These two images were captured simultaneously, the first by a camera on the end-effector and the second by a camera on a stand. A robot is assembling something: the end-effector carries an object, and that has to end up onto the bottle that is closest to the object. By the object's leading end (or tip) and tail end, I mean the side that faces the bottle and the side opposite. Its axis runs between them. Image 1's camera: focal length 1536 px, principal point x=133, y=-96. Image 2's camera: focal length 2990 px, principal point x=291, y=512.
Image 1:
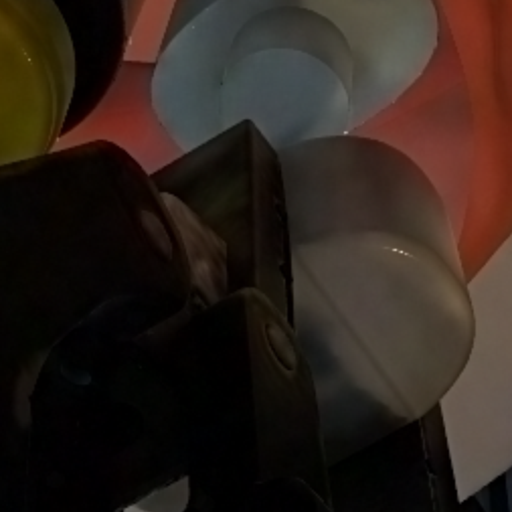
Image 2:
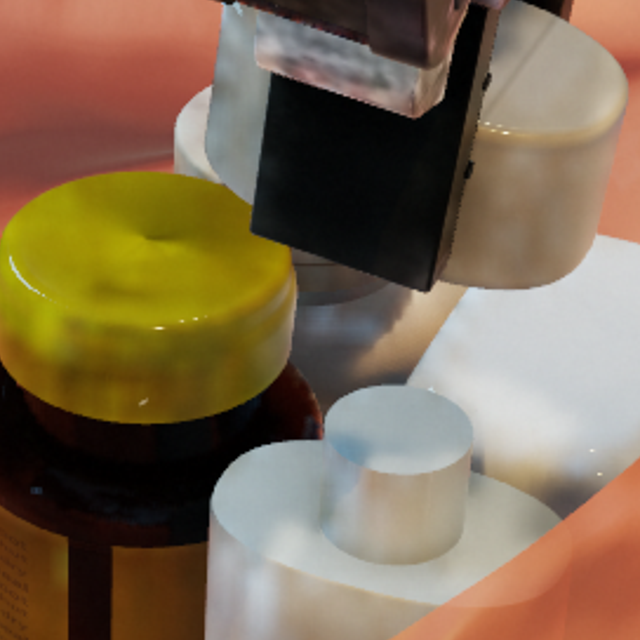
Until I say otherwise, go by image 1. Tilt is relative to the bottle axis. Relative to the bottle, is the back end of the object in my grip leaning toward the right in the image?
Yes

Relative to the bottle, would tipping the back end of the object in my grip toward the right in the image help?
No

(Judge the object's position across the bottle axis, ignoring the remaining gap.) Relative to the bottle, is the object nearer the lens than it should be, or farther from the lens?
Farther

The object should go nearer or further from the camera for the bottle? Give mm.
Nearer, 3.1 mm.

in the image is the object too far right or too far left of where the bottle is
too far right

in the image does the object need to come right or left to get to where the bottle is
left

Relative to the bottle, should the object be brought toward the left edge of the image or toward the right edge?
It should be brought toward the left edge.

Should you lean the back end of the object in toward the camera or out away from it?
away
